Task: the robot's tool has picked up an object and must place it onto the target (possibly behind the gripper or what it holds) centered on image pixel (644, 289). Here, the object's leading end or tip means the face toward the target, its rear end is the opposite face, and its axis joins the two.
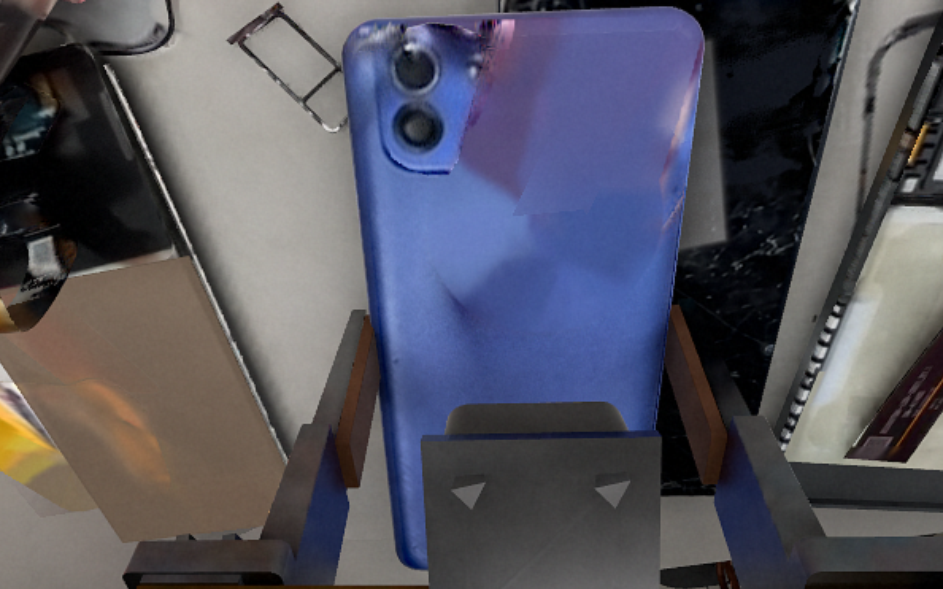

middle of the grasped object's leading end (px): (516, 339)
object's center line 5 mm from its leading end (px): (517, 349)
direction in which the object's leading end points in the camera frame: [0.04, -0.50, 0.87]
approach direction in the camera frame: [0.03, -0.55, 0.83]
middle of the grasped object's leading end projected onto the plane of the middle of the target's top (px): (515, 323)
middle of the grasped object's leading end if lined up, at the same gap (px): (649, 304)

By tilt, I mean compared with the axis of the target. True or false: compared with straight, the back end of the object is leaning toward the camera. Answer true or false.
true

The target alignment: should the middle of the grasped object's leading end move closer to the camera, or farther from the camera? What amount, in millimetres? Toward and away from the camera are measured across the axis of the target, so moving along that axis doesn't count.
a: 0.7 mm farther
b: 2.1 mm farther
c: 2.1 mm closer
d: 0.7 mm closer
c

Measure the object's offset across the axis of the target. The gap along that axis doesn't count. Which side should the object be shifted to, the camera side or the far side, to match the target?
The camera side, 2.1 mm.
